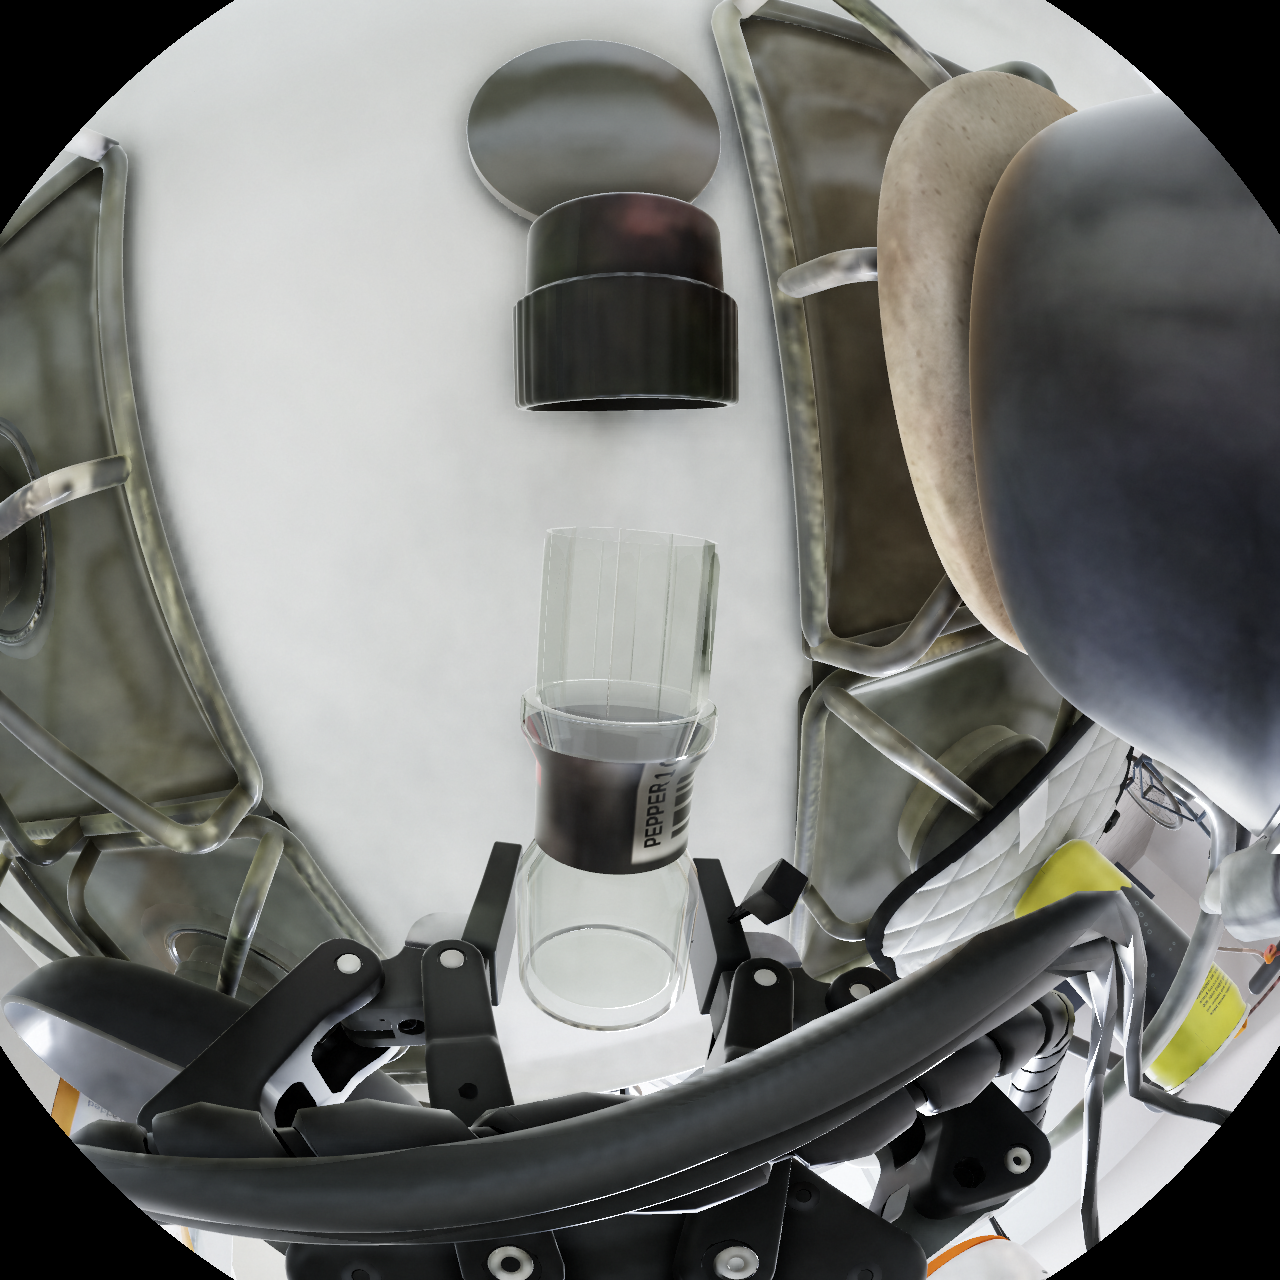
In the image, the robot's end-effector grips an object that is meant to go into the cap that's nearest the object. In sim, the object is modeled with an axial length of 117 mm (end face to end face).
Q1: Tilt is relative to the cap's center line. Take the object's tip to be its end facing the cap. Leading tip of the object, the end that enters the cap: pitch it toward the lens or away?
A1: Toward the lens

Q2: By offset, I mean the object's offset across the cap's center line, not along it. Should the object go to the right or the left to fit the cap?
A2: It should go to the left.

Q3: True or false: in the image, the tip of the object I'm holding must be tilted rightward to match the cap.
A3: False

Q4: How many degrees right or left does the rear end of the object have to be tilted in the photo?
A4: 5° right.
